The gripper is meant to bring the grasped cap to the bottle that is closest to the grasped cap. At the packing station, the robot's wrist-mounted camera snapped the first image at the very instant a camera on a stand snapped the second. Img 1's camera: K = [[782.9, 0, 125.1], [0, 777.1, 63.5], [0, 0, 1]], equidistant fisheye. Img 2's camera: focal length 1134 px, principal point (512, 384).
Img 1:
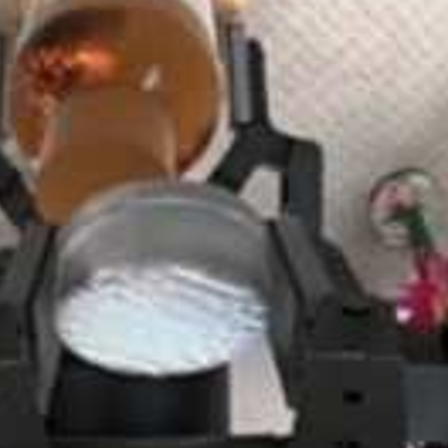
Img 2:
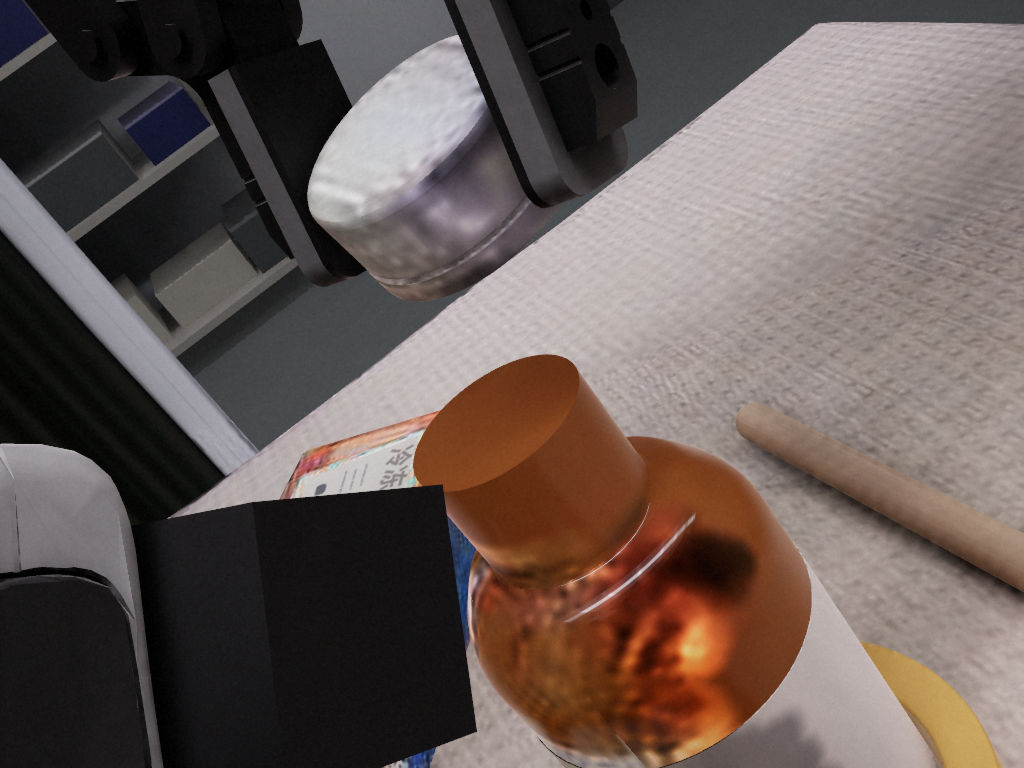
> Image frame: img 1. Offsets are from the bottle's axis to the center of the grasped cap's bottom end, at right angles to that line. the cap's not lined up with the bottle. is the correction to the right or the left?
to the left

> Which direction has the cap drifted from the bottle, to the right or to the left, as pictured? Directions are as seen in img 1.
It has drifted to the right.

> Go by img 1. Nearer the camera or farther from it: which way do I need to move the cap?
Farther from it.

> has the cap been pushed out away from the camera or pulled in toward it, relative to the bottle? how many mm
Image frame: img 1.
pulled in toward the camera, 13.5 mm

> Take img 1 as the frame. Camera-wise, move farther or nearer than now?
Farther

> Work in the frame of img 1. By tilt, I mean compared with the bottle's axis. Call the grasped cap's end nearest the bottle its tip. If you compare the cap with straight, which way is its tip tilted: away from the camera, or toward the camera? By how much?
Toward the camera, 12.3 degrees

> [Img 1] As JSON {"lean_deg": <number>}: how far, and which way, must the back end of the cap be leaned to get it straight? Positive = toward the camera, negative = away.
{"lean_deg": 12.3}

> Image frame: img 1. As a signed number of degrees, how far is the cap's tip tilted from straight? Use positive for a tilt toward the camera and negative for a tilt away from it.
+12.3°
